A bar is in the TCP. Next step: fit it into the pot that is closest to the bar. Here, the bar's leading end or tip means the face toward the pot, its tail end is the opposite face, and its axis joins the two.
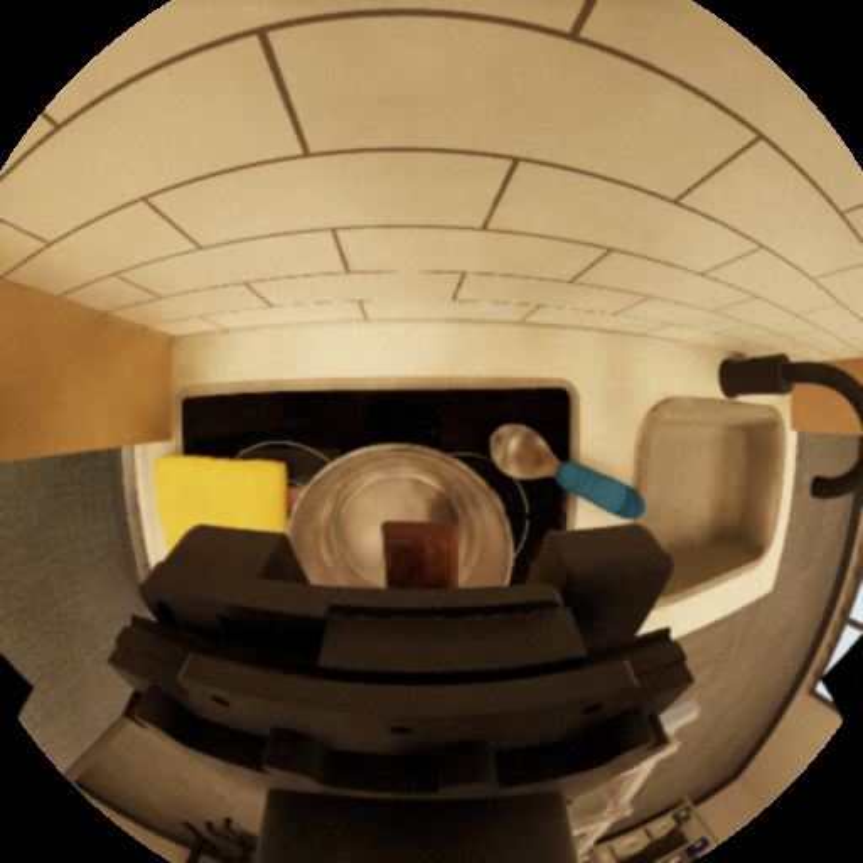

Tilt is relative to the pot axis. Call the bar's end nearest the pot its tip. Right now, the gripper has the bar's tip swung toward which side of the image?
Right
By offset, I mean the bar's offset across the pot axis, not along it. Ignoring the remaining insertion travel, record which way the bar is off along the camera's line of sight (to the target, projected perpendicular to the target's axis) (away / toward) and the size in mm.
Away, 8.4 mm
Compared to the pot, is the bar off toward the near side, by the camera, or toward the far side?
Toward the far side, 8.4 mm.
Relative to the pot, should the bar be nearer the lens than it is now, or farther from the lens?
Nearer
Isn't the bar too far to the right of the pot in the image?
Yes
